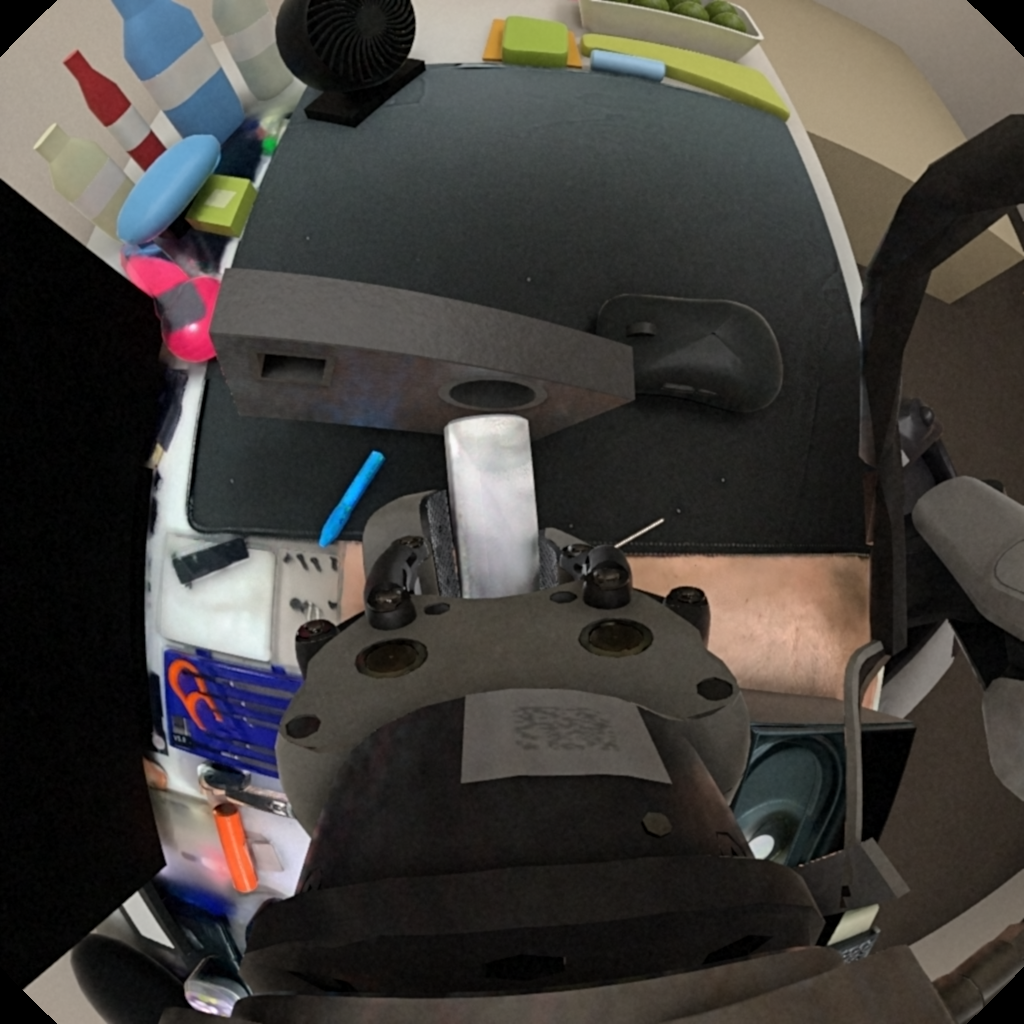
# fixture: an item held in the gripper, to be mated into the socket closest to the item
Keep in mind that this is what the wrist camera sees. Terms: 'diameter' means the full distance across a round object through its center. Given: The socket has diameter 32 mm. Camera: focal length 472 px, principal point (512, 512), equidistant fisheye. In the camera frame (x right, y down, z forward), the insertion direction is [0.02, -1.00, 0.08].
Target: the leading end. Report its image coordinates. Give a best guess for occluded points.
(485, 419)
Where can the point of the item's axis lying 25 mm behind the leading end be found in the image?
(491, 487)
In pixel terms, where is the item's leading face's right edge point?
(524, 416)
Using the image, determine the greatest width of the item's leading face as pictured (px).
78
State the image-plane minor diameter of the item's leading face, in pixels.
14
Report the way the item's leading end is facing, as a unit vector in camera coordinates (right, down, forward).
[-0.09, -1.00, -0.02]
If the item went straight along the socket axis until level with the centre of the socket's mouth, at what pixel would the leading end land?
(486, 396)
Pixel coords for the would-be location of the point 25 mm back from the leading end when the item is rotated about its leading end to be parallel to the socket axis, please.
(483, 486)
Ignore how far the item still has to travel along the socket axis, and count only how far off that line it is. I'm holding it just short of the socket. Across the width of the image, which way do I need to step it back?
To the right.
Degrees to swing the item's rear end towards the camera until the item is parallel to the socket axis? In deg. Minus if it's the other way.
+6
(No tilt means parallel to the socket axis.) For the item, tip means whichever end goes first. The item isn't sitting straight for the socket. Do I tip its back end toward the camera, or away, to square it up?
Toward
